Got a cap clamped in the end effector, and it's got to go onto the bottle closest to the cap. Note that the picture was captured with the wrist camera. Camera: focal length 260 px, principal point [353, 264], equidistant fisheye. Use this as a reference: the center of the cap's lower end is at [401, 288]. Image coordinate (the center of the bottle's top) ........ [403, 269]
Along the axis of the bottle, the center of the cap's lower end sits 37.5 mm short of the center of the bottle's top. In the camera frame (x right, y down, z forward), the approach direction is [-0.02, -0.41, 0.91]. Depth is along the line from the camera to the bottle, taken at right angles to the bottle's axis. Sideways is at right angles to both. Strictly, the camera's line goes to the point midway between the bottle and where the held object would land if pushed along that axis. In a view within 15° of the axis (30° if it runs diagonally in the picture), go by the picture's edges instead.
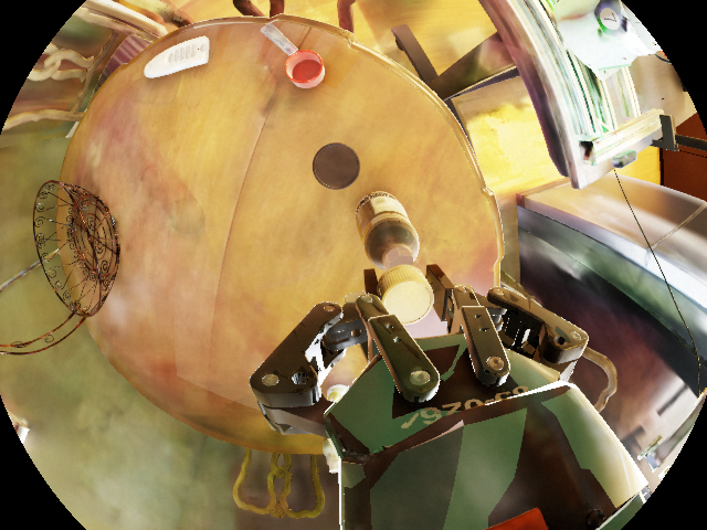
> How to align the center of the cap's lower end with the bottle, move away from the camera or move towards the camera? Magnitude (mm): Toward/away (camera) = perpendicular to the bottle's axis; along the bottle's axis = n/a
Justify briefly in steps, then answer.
Leading end at [401, 288], bottle at [403, 269]
Gap along the axis ≈ 37.5 mm
Pushed straight on, it lands at [393, 264]
Its miss has a component of 9.0 px towards the camera
Scale that way ≈ 1.15 px/mm
Offset = 9.0 / 1.15 = 7.8 mm
Answer: Away, 7.8 mm

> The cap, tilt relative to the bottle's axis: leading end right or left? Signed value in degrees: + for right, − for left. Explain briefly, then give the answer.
Leading end at [401, 288]
20 mm back along its center line: [408, 304]
If it were straight, that would be at [407, 305]
The difference has a component of 0.6 px right
At about 1.73 px/mm, that's 0.6 / 1.73 = 0.3 mm
Its back end leans asin(0.3 / 20) = 1° that way, so its leading end points left
Answer: -1
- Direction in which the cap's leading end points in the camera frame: [-0.03, -0.39, 0.92]
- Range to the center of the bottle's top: 20.5 cm
